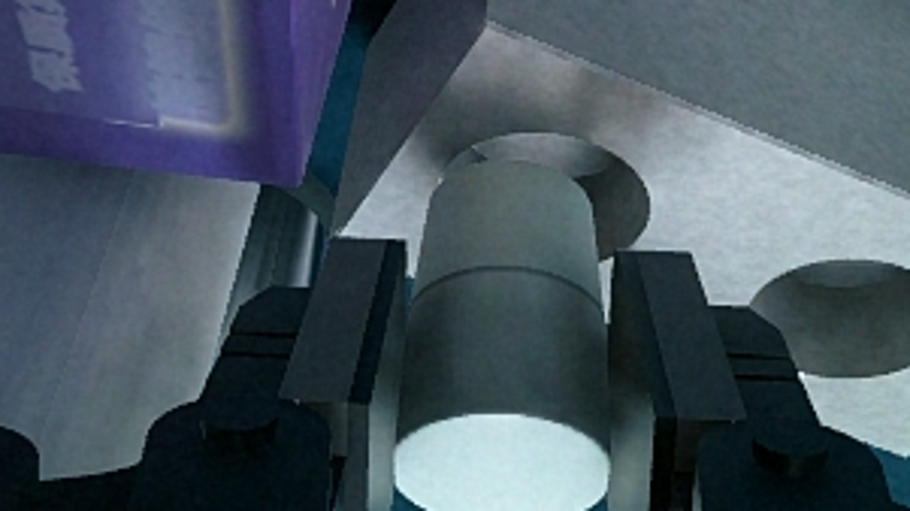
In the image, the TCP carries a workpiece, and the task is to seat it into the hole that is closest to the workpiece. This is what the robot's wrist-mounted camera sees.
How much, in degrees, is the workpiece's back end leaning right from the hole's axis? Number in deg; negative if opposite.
3

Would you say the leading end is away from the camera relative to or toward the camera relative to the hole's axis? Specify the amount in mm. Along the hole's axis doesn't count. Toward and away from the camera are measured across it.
toward, 5.1 mm

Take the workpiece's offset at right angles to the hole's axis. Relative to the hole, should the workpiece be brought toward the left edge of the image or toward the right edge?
It should be brought toward the right edge.

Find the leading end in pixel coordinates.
x=510, y=209

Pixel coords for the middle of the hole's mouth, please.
x=543, y=204

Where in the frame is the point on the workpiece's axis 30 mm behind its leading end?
x=500, y=474

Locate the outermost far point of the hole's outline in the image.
x=536, y=268

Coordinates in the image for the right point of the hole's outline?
x=650, y=215

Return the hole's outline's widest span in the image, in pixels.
214 px

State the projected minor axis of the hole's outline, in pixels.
135 px

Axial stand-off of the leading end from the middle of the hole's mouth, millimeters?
5.3 mm

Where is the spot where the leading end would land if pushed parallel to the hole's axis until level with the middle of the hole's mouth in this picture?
x=514, y=170

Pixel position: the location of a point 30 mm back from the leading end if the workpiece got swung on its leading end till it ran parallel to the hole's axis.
x=481, y=471
